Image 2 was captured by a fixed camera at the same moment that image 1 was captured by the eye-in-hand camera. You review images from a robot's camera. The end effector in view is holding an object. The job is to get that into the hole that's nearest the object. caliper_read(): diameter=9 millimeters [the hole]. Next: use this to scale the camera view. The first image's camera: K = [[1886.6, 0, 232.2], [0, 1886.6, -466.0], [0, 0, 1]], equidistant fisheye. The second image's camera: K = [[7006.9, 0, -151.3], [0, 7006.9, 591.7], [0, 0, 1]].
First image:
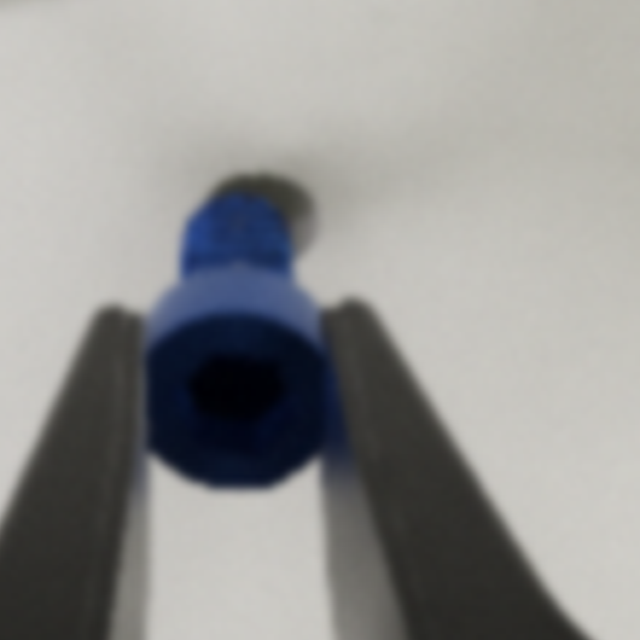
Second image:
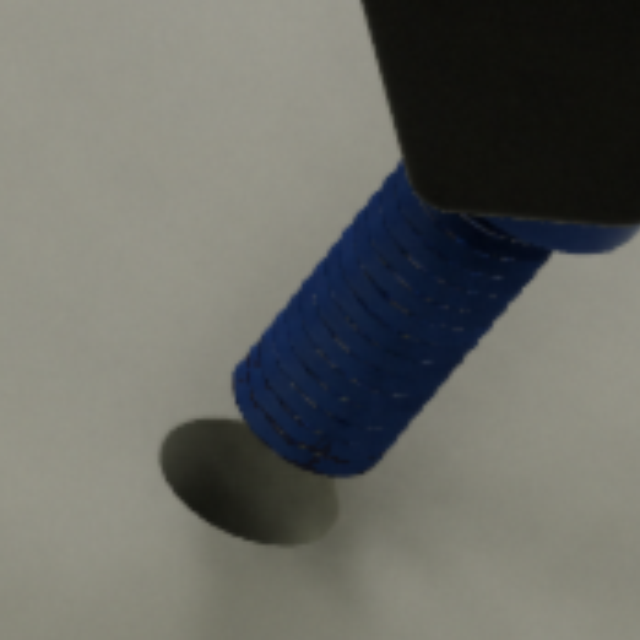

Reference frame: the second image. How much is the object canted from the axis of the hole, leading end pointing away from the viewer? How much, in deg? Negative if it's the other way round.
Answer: 4
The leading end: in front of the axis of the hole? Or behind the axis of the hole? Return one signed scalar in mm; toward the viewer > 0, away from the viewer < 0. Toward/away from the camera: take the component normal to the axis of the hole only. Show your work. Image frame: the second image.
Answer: The second image: leading end at (306, 414), hole at (250, 479)
The first image: leading end at (236, 240), hole at (259, 222)
Let g be the gap along the axis, d the offset away from the second image's camera, and s the offset to the right in the second image
s ≈ 1.1 mm
In the second image it looks 4.0 mm out along the axis: 0.82 g + 0.58 d = 4.0
In the first image it looks -1.6 mm across the axis (right is positive): -0.97 d - 0.26 s = -1.6
Solving: g = 3.9 mm, d = 1.4 mm
=> -1.4
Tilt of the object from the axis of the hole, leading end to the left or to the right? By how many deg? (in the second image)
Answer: Left, 11°
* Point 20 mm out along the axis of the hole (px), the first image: (250, 379)
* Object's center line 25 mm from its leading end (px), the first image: (232, 384)
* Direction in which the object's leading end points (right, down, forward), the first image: [0.01, 0.00, 1.00]
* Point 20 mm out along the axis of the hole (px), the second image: (398, 159)
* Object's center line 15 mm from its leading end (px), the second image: (468, 217)
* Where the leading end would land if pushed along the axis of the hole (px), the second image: (279, 474)
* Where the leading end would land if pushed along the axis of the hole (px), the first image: (238, 213)
